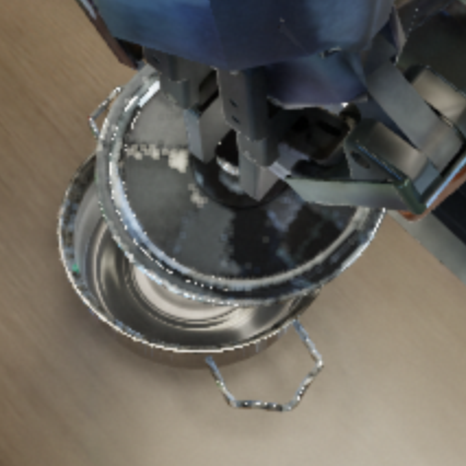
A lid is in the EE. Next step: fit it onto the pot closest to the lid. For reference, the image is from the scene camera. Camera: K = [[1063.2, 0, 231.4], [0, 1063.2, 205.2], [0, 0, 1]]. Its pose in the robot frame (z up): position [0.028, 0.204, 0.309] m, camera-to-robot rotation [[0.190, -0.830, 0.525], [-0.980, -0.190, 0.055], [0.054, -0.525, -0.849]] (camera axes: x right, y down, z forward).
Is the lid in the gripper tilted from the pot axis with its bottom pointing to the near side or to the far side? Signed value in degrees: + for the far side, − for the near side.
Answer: 12.2

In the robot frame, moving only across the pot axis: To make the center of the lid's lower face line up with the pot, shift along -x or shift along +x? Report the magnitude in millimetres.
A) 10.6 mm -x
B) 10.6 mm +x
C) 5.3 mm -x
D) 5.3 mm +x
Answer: C

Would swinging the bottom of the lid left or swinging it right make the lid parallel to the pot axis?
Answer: left

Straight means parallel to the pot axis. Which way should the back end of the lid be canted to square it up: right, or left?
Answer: It should be canted right.

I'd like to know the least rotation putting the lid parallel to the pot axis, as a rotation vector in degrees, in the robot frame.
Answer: [5, 13, 0]

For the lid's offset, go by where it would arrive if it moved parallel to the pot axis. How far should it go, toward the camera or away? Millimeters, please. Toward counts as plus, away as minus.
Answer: +3.5 mm

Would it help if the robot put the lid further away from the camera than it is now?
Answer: No

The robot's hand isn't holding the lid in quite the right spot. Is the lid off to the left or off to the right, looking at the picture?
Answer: It's off to the right.

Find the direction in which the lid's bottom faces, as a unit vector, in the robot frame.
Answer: [0.22, -0.08, -0.97]

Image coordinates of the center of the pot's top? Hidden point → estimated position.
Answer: (197, 224)

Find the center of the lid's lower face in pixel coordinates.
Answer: (244, 163)

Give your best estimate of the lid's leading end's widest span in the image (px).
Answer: 300 px

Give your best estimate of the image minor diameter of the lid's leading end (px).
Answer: 275 px

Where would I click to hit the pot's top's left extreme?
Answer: (57, 212)

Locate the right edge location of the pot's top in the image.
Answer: (337, 236)

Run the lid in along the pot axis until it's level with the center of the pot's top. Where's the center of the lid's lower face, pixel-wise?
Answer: (237, 219)

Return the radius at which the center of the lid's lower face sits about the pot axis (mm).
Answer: 14.6 mm
